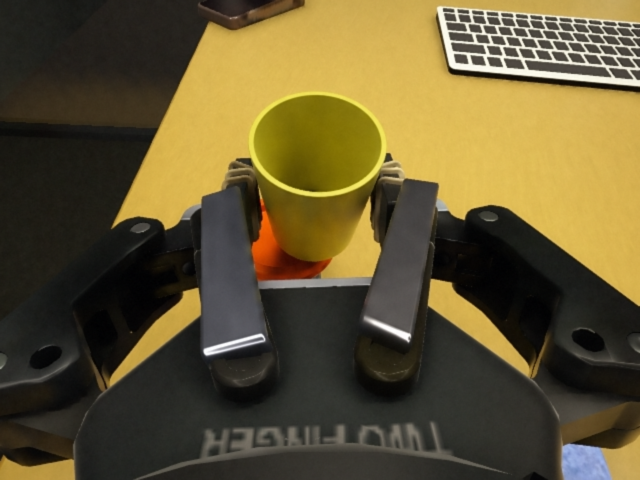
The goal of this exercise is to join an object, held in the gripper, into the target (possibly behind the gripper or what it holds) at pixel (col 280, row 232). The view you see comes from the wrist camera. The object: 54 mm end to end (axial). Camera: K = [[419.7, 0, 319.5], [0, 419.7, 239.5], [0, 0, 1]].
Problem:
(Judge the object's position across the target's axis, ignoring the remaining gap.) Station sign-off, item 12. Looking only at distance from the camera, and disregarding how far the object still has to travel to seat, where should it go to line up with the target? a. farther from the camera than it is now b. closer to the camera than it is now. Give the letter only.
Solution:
a
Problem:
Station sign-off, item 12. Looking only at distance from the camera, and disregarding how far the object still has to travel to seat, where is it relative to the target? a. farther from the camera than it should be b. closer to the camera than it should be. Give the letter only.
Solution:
b
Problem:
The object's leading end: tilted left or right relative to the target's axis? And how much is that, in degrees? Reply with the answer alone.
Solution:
0.8° right
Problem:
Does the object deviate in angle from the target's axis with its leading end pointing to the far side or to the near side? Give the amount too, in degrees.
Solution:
13.2° to the far side
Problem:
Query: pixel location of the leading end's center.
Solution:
(313, 225)
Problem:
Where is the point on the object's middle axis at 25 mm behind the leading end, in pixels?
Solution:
(315, 191)
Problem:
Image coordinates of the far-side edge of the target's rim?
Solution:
(281, 202)
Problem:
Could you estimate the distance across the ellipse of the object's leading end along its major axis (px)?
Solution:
83
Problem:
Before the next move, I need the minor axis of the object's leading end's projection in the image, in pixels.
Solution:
71
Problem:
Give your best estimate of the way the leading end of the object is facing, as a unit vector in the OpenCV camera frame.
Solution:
[-0.04, 0.49, 0.87]
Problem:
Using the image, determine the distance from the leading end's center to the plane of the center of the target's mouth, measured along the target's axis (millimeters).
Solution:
7.8
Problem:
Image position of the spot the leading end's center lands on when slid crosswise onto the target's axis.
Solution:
(279, 220)
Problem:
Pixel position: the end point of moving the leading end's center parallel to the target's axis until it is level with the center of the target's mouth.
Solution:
(312, 237)
